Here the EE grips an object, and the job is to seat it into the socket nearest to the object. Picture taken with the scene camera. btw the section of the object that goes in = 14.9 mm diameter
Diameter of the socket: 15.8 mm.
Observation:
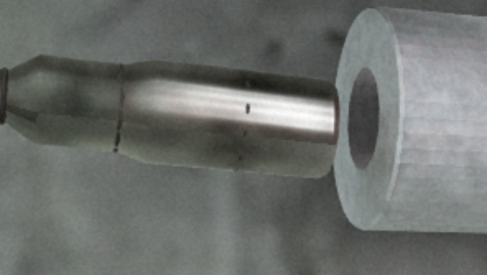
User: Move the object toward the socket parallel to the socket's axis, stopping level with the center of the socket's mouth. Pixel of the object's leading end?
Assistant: (371, 131)
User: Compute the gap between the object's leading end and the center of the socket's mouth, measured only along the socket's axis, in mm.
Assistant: 6.7 mm
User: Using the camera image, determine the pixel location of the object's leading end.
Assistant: (328, 129)
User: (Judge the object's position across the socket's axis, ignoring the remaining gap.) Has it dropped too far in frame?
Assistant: Yes
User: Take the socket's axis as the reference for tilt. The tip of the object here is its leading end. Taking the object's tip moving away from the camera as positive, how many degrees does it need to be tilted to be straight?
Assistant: 2.8°
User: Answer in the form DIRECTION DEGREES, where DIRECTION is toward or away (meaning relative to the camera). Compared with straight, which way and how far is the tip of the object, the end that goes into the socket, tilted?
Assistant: toward 2.8
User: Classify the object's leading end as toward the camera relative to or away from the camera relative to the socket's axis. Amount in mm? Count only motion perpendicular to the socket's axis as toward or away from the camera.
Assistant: toward, 4.3 mm
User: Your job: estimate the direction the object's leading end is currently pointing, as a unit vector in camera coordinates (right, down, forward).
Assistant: [0.93, 0.06, 0.35]
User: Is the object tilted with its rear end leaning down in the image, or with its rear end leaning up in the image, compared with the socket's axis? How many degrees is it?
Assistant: up, 2.6 deg
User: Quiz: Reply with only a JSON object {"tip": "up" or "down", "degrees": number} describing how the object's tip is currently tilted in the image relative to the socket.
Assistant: {"tip": "down", "degrees": 2.6}
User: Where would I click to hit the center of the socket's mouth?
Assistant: (362, 119)
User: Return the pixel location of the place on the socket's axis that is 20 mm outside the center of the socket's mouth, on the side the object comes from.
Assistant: (234, 111)
